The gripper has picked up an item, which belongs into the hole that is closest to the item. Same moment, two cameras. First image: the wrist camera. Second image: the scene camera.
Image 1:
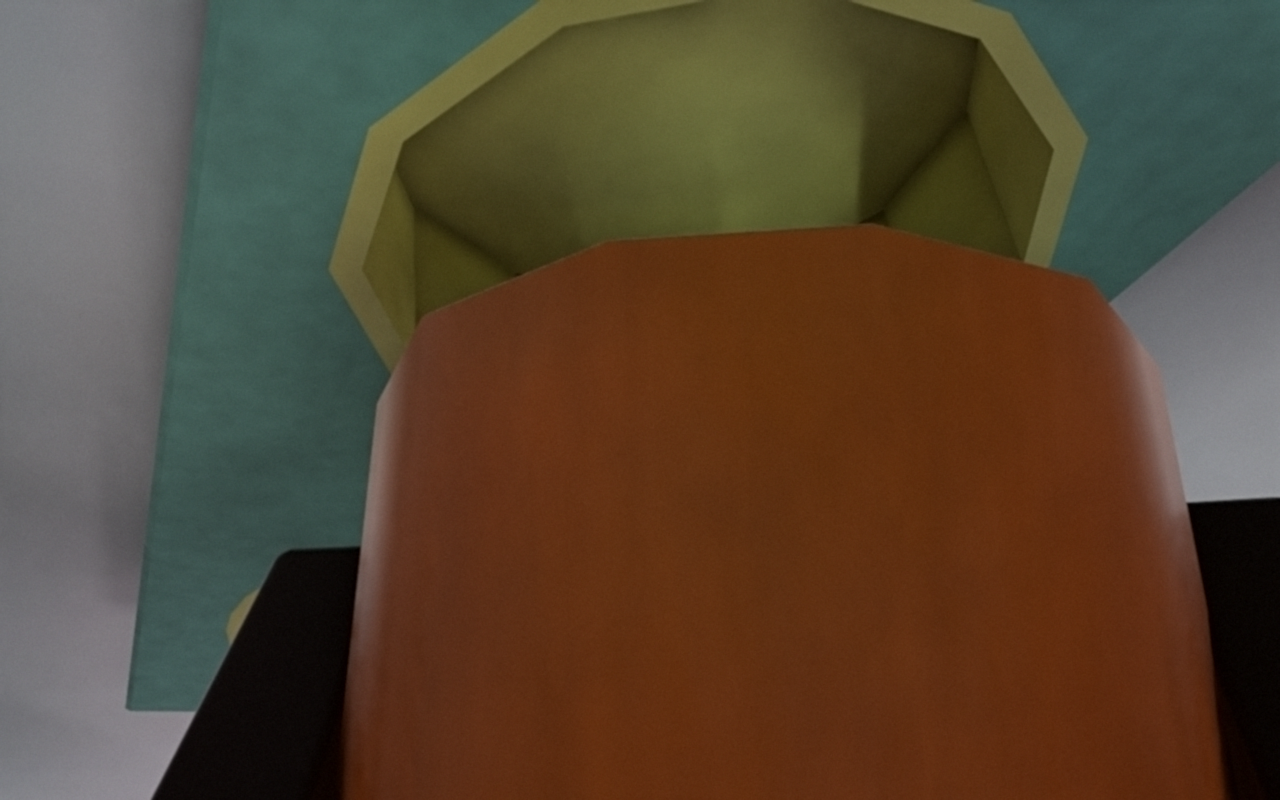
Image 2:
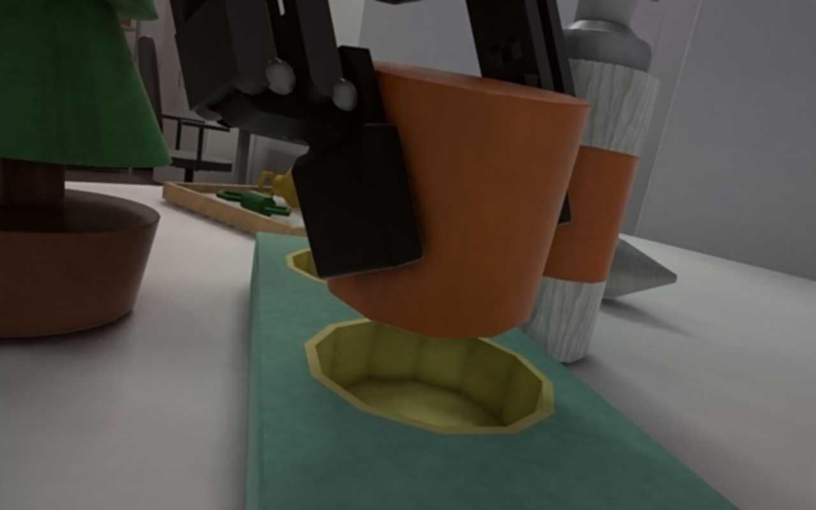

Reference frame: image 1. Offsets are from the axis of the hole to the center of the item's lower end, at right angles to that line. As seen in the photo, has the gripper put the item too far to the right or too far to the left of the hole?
It has put it too far to the right.
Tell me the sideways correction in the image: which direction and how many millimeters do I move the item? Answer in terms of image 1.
Left, 1.1 mm
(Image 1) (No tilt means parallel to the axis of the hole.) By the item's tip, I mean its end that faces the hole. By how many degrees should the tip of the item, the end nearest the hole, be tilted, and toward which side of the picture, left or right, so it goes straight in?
8° to the left
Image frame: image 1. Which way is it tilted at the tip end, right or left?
right
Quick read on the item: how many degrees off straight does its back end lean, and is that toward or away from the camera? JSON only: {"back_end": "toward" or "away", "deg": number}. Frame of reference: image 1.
{"back_end": "away", "deg": 6}
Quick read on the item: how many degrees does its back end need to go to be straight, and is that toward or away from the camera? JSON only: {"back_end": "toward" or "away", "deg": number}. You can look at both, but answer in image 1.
{"back_end": "toward", "deg": 6}
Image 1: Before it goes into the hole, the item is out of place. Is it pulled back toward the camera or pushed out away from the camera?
Pulled back
